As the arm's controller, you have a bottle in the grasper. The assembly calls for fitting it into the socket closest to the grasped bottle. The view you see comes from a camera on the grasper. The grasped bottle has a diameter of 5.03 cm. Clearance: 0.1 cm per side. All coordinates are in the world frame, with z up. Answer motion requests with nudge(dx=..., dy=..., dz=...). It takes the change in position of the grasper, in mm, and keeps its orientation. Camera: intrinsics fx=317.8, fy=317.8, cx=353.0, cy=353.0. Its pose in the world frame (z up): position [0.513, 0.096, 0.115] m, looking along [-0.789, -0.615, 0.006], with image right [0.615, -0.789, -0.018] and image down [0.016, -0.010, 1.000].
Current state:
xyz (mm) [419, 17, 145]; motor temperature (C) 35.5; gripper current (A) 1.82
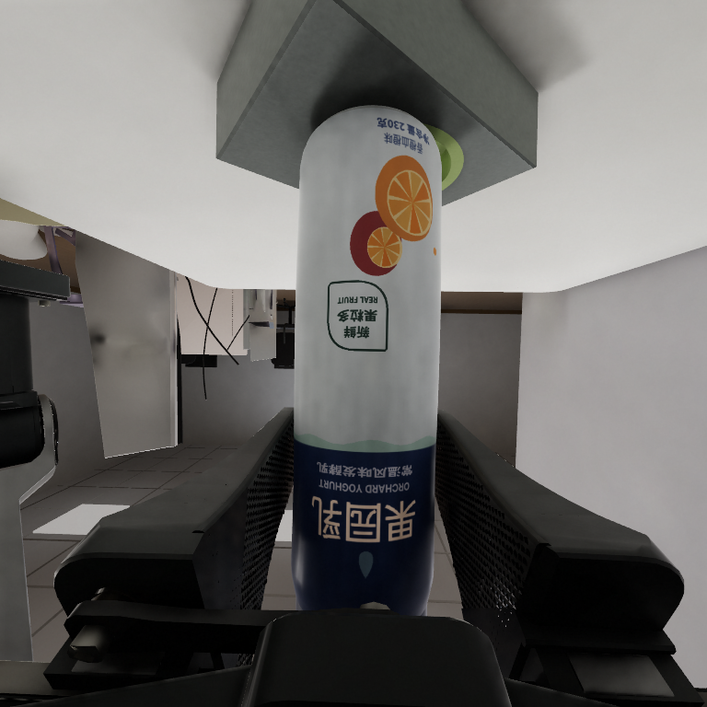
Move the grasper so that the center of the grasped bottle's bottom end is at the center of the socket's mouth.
nudge(dx=-11, dy=-19, dz=-4)
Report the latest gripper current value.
1.82 A
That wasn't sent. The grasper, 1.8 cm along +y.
nudge(dx=0, dy=18, dz=0)
